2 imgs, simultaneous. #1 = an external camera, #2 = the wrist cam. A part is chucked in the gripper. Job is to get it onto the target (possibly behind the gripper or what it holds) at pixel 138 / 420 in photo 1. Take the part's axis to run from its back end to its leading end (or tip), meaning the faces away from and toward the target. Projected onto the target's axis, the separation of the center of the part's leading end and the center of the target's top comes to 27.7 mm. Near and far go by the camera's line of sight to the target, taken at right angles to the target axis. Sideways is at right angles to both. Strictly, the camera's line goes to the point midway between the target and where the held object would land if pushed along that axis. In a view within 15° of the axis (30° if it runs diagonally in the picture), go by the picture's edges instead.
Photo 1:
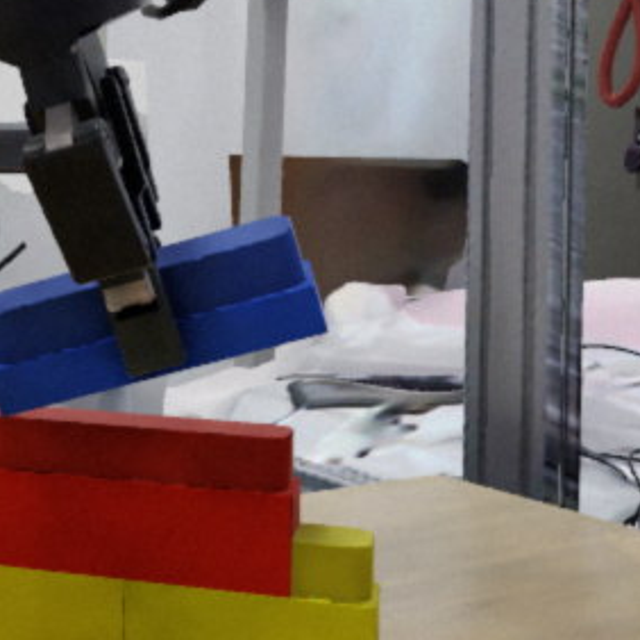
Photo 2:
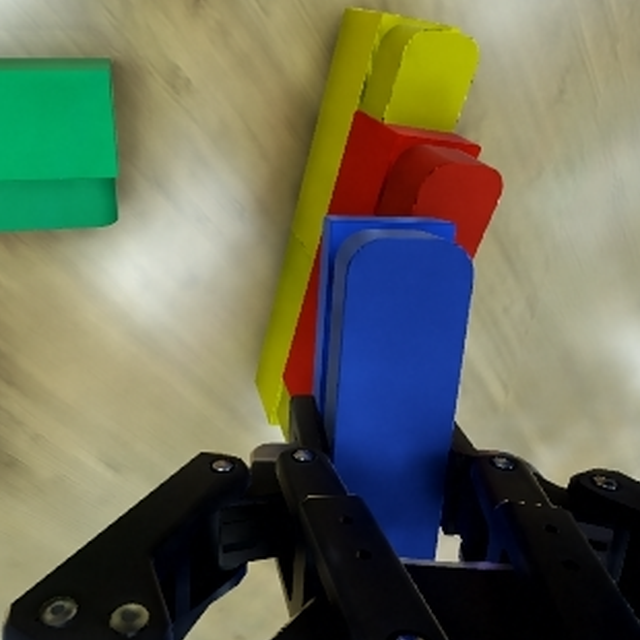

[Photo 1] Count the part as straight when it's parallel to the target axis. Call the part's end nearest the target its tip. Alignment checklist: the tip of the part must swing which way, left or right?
left
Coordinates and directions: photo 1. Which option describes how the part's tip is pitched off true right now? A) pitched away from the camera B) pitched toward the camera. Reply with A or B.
A
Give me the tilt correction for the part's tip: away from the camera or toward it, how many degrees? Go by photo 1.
Toward the camera, 13°
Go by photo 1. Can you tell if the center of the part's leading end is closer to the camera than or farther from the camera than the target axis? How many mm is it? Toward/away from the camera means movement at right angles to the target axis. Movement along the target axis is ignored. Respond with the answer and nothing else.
closer, 26 mm
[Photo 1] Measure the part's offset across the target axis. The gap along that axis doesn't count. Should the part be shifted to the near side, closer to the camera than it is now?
No
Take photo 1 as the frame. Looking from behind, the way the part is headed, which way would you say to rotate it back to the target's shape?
Clockwise.
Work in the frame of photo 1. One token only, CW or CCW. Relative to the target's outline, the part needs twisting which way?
CW
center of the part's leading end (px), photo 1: (163, 360)
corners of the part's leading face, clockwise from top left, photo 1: (12, 385), (321, 303), (328, 332), (0, 418)
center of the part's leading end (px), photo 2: (360, 421)
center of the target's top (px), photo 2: (403, 338)
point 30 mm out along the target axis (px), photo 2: (445, 392)
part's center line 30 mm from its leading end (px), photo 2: (379, 470)
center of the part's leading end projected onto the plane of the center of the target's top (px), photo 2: (332, 369)
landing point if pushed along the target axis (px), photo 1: (161, 433)
